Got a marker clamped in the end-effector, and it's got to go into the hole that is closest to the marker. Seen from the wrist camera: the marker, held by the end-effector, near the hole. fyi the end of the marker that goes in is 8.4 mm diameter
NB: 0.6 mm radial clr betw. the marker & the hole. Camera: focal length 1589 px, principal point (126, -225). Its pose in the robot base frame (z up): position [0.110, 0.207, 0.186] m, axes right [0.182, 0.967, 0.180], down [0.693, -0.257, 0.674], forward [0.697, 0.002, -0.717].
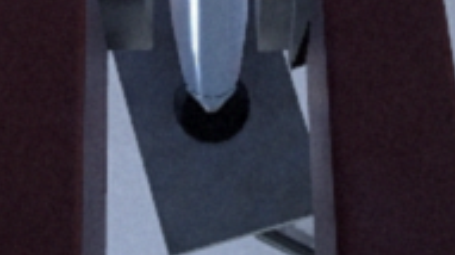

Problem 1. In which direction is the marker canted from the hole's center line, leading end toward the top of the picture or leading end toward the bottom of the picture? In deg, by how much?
down, 20°
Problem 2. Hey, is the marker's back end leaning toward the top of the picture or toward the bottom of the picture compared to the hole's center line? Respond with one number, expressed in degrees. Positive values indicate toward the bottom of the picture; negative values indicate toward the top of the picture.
-20
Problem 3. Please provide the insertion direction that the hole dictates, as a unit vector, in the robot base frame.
[0.86, 0.00, -0.51]
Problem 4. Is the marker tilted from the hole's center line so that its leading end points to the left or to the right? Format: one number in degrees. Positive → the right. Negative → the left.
0
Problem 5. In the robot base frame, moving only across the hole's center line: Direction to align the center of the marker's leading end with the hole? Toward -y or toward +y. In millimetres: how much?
0.0 mm
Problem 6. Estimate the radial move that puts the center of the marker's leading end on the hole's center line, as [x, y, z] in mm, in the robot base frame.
[-0.1, 0.0, -0.1]
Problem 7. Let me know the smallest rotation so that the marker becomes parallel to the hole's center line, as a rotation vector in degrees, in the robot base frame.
[3, 19, 5]
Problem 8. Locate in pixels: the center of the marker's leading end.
(211, 103)
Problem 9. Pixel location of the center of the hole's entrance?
(211, 104)
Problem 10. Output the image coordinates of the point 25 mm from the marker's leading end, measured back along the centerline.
(209, 16)
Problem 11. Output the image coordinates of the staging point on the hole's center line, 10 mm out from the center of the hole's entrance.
(210, 99)
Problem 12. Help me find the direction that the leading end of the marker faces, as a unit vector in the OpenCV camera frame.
[0.05, 0.56, 0.82]
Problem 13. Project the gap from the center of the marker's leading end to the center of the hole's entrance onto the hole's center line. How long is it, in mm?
Can't tell exactly from nearly end-on: about 0 to 17 mm. A side view would help.
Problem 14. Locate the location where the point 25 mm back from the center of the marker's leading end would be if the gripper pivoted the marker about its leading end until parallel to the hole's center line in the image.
(208, 91)
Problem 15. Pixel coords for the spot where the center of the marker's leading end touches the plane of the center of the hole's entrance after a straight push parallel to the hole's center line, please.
(212, 104)
